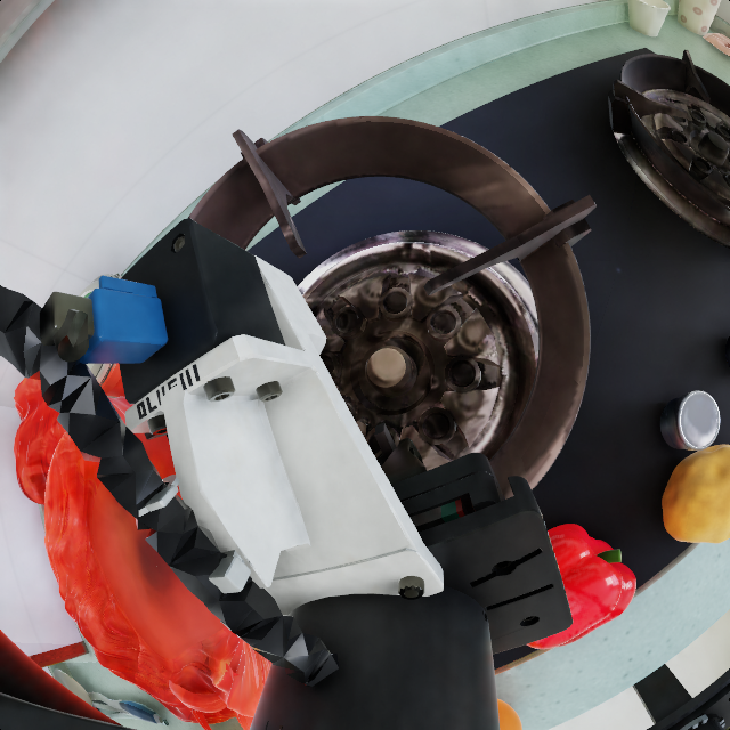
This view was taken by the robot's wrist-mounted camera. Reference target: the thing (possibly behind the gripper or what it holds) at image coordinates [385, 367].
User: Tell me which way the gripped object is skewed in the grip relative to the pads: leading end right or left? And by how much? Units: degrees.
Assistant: 0 degrees
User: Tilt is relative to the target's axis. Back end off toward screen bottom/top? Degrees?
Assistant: Toward screen bottom, 14°
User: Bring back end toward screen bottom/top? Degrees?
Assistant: Toward screen top, 14°
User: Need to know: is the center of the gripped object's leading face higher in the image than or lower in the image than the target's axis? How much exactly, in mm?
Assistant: 11.5 mm higher
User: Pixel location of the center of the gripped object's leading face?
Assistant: (363, 339)
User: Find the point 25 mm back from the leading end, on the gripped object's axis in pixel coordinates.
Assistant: (350, 337)
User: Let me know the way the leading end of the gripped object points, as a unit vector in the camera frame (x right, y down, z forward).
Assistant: [0.27, -0.03, 0.96]
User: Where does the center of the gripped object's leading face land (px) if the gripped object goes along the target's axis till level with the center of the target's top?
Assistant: (375, 351)
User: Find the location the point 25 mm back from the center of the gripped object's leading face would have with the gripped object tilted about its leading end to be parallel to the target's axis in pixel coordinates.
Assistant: (348, 326)
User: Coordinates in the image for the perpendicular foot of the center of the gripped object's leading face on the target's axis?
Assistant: (374, 357)
